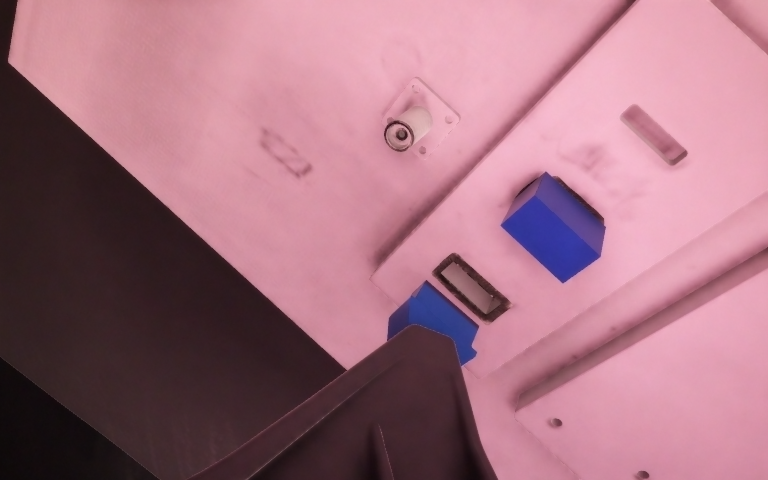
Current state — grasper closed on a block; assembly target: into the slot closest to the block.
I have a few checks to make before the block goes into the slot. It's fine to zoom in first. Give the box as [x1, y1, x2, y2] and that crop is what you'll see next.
[360, 190, 570, 400]
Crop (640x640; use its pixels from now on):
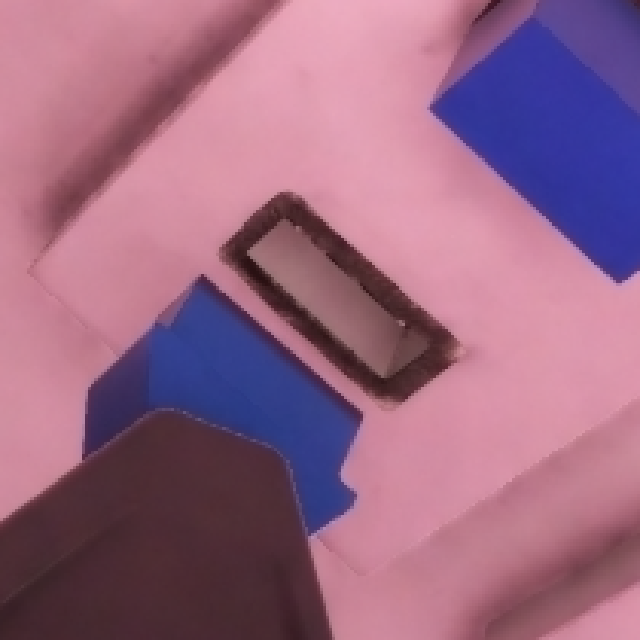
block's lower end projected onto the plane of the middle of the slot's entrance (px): (331, 237)
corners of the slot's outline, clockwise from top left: (241, 255), (287, 214), (433, 348), (383, 386)
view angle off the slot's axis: 36°

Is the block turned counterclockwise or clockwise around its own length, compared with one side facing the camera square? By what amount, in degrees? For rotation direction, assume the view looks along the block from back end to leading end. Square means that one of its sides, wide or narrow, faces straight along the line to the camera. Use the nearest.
17° clockwise

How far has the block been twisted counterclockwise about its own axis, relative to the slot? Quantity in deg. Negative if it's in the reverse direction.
+1

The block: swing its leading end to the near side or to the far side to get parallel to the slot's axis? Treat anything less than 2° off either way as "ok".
ok

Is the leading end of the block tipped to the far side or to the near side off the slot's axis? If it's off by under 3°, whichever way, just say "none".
none
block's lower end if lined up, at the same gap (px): (267, 433)
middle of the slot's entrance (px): (336, 301)

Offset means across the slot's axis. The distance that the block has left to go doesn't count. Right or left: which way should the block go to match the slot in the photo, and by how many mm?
Right, 3.3 mm

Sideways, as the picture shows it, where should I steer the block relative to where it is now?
Further right
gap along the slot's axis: 22.1 mm
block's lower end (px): (260, 363)

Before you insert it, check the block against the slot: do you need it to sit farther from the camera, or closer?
Farther

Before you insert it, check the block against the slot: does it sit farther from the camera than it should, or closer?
Closer
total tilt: 1°
